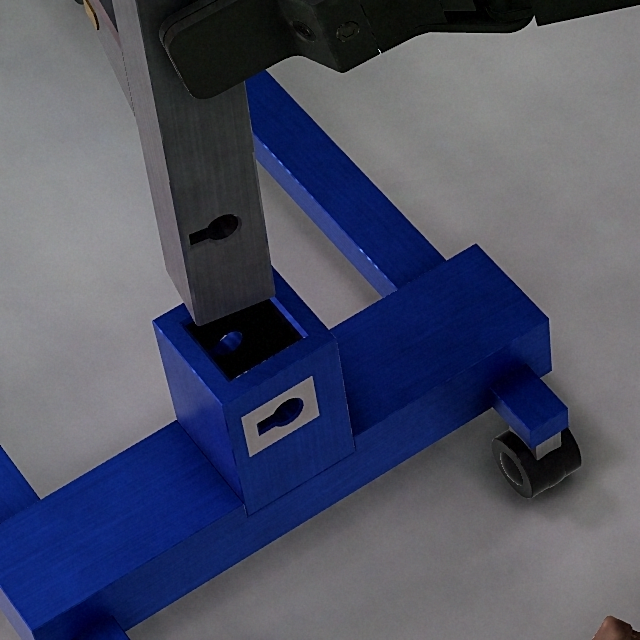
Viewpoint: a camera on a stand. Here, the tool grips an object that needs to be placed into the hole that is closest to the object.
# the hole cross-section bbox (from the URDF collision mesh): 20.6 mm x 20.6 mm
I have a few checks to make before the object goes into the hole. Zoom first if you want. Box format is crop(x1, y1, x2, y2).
crop(30, 110, 410, 490)
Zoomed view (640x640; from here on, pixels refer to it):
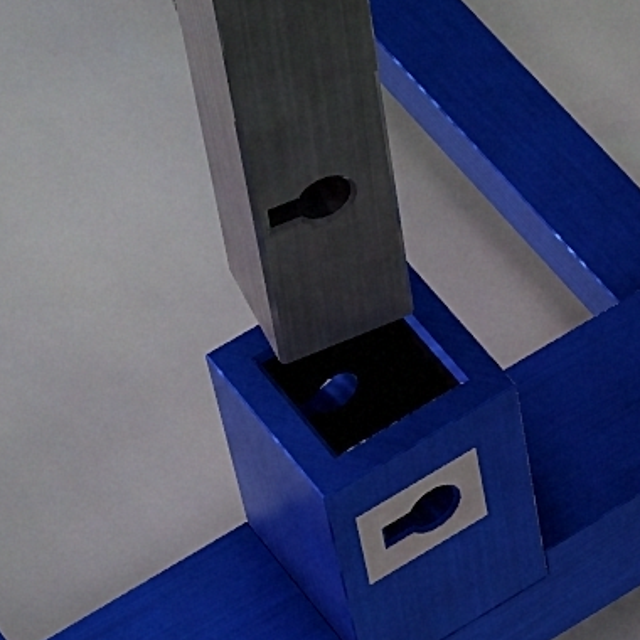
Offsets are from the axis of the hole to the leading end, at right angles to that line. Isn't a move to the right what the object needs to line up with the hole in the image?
Yes
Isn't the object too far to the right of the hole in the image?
No
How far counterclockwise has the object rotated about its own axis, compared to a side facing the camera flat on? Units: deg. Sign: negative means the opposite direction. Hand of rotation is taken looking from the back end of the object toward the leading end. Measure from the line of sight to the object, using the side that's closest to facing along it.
+15
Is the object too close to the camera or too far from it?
Too far
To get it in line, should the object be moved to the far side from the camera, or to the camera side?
To the camera side, 3.9 mm.
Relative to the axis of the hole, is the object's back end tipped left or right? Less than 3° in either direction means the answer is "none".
none
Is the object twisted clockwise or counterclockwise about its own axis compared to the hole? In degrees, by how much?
9° clockwise
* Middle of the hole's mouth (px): (359, 369)
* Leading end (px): (321, 292)
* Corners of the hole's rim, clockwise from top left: (255, 359), (382, 286), (464, 379), (335, 455)
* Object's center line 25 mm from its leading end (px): (301, 174)
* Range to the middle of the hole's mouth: 61.0 cm
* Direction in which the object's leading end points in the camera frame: [0.08, 0.62, 0.78]
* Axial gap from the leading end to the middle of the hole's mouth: 13.5 mm
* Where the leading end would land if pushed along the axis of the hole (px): (334, 352)
